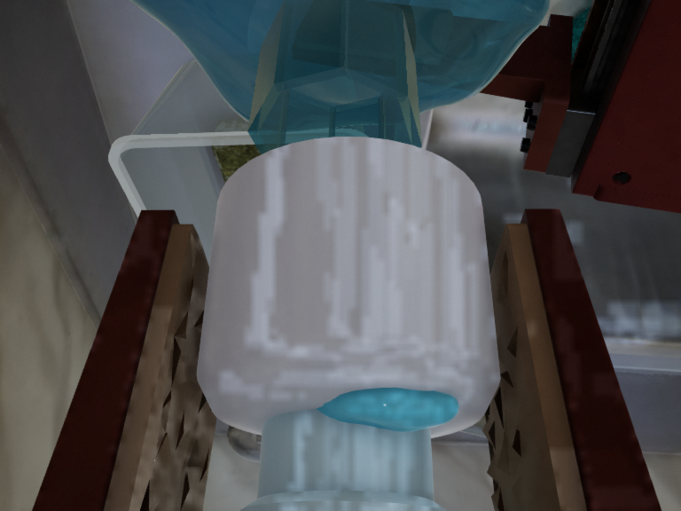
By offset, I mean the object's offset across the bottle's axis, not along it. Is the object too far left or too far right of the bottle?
right

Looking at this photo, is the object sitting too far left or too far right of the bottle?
It's sitting too far right.

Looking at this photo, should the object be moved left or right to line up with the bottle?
It should be moved left.

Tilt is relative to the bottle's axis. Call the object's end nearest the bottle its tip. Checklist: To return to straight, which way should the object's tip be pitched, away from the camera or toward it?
The tip should be pitched 7° away from the camera.

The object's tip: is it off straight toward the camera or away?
Toward, by 7°.

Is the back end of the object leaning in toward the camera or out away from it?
away

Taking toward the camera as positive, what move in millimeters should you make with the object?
-6.6 mm

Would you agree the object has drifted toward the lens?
Yes

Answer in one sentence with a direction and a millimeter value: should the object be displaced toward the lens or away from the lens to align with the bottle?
It should be displaced 6.6 mm away from the lens.
